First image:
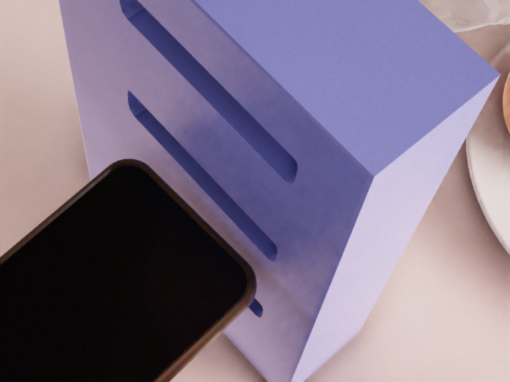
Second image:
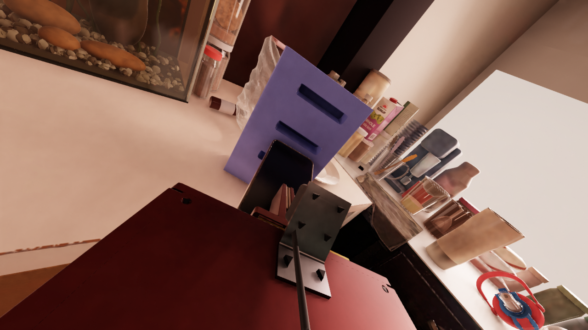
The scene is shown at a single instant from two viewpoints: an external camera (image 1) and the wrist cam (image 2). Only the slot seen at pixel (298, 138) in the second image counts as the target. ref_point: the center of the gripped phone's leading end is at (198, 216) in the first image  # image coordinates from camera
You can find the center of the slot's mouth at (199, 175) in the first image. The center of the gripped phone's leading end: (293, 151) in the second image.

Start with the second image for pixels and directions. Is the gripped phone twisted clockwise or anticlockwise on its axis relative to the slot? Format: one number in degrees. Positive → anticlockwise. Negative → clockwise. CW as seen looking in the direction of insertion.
0.4
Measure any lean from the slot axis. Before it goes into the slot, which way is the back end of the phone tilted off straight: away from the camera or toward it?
The back end is tilted 6.0° away from the camera.
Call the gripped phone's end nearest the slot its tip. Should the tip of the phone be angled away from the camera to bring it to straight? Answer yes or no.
yes
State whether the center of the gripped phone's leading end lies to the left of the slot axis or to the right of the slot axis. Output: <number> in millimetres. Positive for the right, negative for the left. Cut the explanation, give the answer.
-1.6
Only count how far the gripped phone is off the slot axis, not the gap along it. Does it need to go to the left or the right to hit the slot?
right
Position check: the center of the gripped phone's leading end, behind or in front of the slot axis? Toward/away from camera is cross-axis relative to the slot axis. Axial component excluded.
behind
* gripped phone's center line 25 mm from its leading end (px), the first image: (148, 260)
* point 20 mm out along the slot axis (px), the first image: (155, 208)
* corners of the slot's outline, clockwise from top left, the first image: (127, 88), (278, 247), (274, 265), (129, 110)
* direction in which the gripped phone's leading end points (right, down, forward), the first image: [0.72, -0.65, 0.27]
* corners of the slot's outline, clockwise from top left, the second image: (279, 119), (322, 148), (316, 156), (274, 128)
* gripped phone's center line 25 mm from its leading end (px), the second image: (291, 159)
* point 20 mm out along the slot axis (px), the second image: (297, 143)
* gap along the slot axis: 4.0 mm
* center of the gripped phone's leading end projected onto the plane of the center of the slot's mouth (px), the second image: (293, 150)
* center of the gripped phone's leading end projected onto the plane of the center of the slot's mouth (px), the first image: (206, 209)
